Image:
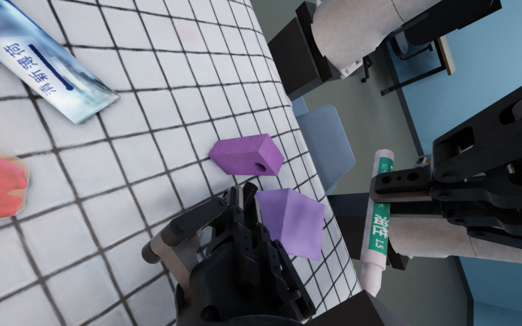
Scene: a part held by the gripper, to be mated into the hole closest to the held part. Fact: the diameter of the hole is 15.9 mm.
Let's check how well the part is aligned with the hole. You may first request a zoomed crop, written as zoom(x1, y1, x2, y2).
zoom(210, 140, 310, 240)
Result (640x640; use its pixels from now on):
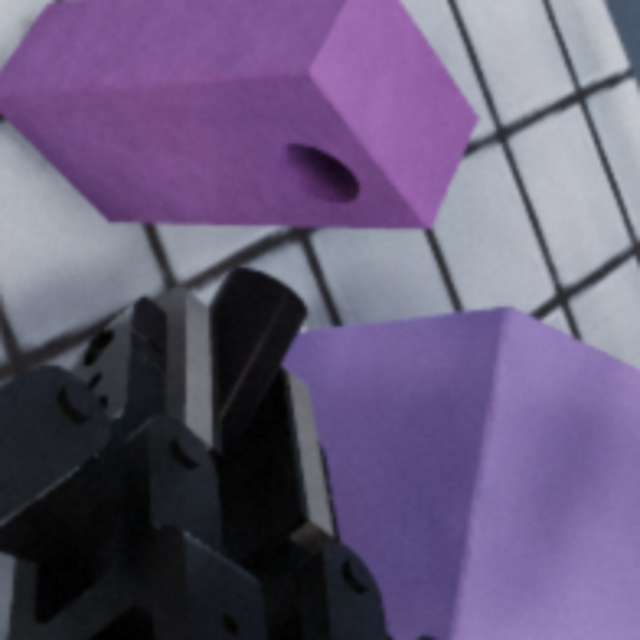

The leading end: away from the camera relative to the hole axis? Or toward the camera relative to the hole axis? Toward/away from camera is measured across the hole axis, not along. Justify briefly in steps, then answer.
Leading end at (266, 293), hole at (315, 174)
Gap along the axis ≈ 21.3 mm
Pushed straight in, it lands at (318, 189)
Its miss has a component of 12.6 px away from the camera
Scale that way ≈ 2.82 px/mm
Offset = 12.6 / 2.82 = 4.5 mm
=> away

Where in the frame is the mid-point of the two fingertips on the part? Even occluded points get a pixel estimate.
(200, 396)

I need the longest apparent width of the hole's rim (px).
95 px

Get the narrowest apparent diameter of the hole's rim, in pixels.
46 px

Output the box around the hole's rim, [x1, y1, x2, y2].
[271, 143, 359, 203]

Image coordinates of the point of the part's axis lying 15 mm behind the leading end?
(225, 371)

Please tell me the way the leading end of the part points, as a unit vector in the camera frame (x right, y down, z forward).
[0.41, -0.77, 0.49]

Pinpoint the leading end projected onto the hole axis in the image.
(262, 278)
